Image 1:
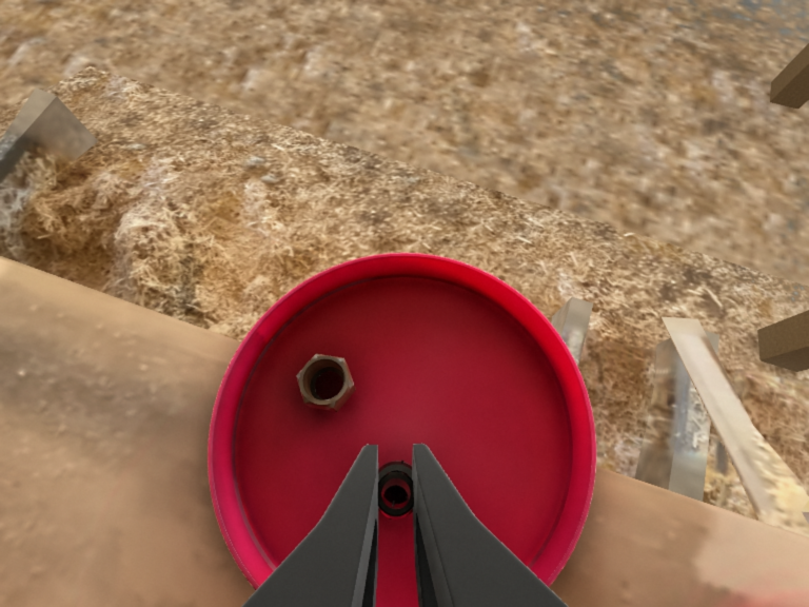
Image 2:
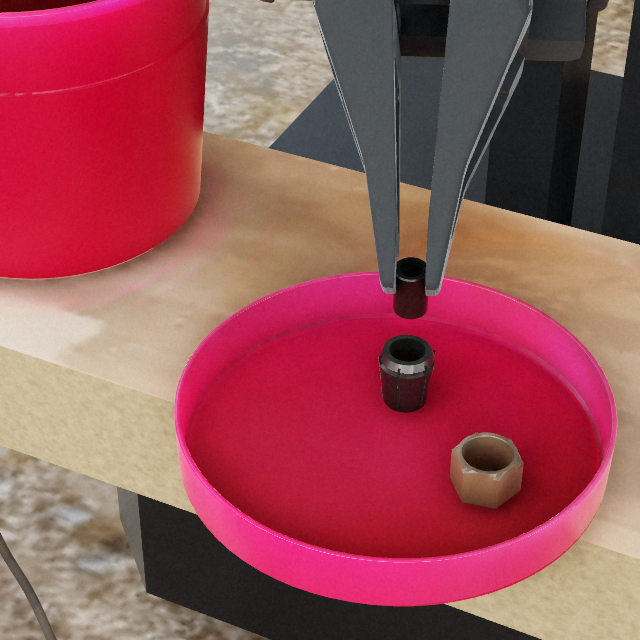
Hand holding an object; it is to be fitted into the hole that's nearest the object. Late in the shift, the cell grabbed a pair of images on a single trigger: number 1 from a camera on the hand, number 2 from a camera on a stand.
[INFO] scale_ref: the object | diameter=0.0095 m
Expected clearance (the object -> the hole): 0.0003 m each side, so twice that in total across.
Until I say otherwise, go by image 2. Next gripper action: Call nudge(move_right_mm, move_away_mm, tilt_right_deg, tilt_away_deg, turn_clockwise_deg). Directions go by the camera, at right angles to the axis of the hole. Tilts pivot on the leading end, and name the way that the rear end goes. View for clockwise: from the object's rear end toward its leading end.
nudge(-0.2, -1.7, 1, 8, 0)

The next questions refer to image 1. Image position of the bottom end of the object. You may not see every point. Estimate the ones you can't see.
(395, 498)

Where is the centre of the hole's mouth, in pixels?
(396, 489)

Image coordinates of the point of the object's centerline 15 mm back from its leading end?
(396, 493)

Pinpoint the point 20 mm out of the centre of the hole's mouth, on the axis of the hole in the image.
(395, 493)

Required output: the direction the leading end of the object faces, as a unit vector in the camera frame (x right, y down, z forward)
[-0.02, 0.47, 0.88]

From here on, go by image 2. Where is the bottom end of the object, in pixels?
(410, 308)

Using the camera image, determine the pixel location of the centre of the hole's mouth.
(407, 349)

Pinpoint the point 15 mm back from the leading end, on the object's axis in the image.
(411, 268)

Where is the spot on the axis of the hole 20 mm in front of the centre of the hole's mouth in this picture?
(410, 292)

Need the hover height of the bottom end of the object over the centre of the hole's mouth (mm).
13.5 mm

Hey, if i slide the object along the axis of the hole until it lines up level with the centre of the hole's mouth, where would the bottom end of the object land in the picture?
(408, 346)

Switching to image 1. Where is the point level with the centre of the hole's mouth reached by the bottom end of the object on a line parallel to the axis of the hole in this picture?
(396, 495)
